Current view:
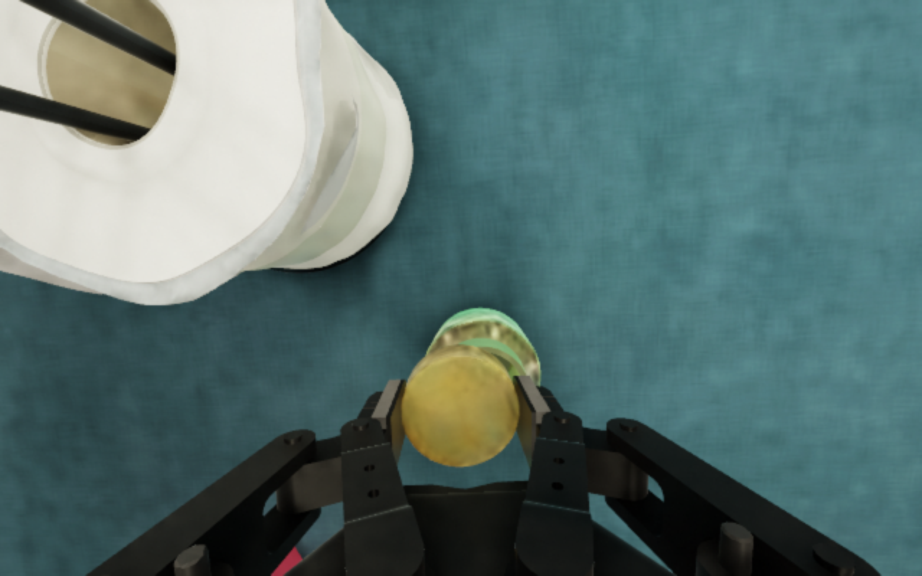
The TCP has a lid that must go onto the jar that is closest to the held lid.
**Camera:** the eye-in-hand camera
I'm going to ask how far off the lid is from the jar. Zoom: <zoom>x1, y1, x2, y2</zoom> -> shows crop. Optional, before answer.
<zoom>310, 270, 560, 520</zoom>
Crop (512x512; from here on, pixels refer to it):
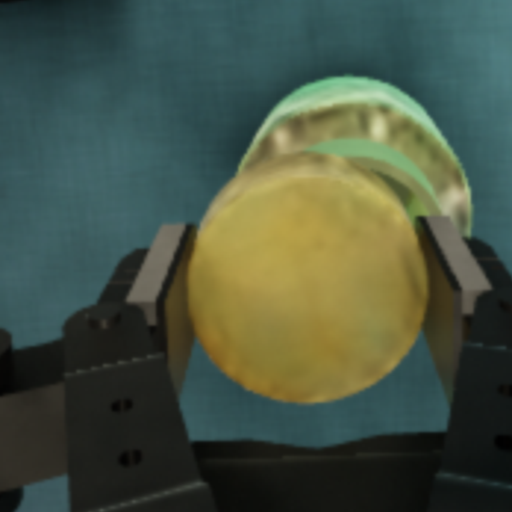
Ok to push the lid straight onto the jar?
No. Swing the lid's back end 4° to the left, pivoting on its leading end. Move the lid 10 mm to the right and 1 mm toward the viewer. Then push it straight on.
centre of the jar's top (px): (351, 250)
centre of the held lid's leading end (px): (306, 258)
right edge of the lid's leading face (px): (416, 260)
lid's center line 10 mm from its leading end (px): (307, 281)
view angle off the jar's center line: 25°
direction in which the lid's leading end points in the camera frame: [-0.02, -0.15, 0.99]
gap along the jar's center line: 3 mm
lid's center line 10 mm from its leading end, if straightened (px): (304, 281)
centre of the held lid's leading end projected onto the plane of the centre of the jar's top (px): (306, 252)
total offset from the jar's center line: 10 mm
